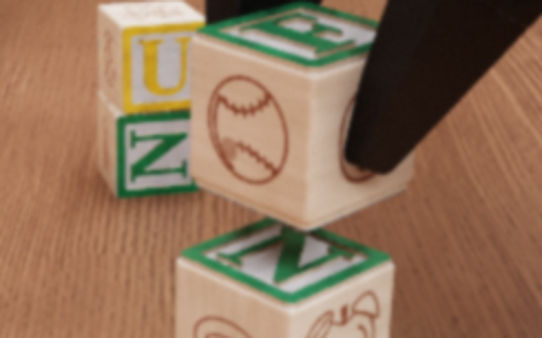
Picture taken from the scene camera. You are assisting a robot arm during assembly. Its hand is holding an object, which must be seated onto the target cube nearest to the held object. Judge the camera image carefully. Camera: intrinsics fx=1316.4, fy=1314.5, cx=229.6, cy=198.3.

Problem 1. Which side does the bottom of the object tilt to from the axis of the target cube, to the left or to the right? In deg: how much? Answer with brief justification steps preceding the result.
Bottom at [301, 185]
20 mm back along its center line: [305, 83]
If it were straight, that would be at [306, 82]
The difference has a component of 0.6 px to the left
At about 5.59 px/mm, that's 0.6 / 5.59 = 0.1 mm
Its tail end leans asin(0.1 / 20) = 0° that way
=> 0°
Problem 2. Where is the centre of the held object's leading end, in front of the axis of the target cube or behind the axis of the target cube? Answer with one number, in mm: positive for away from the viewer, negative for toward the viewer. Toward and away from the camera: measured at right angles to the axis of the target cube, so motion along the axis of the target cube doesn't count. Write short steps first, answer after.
Bottom at [301, 185], target cube at [285, 254]
Gap along the axis ≈ 12.7 mm
Pushed straight on, it lands at [298, 248]
Its miss has a component of 6.5 px away from the viewer
Scale that way ≈ 2.2 px/mm
Offset = 6.5 / 2.2 = 3.0 mm
=> 3.0
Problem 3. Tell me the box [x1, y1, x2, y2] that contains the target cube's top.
[176, 212, 395, 303]
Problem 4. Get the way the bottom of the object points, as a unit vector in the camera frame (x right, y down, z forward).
[-0.02, 0.91, 0.40]
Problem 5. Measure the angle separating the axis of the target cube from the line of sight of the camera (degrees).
65°
